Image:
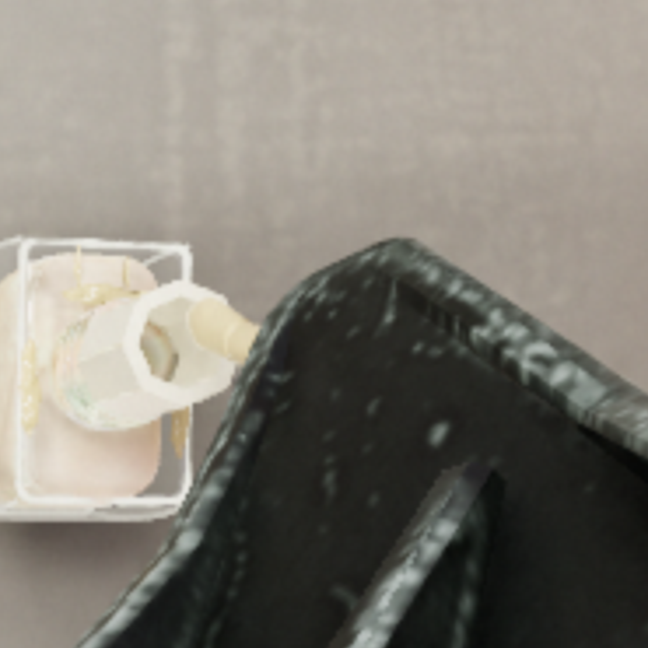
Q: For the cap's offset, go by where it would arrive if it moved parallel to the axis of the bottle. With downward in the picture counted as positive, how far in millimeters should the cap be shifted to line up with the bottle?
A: +1.8 mm
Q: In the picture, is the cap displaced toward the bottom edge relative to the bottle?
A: No
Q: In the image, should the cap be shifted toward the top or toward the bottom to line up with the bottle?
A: Toward the bottom
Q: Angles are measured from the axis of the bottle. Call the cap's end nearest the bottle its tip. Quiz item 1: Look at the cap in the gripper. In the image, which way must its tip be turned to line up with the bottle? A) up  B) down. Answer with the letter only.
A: B
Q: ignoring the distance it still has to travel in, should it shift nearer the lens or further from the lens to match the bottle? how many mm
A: nearer the lens, 0.8 mm
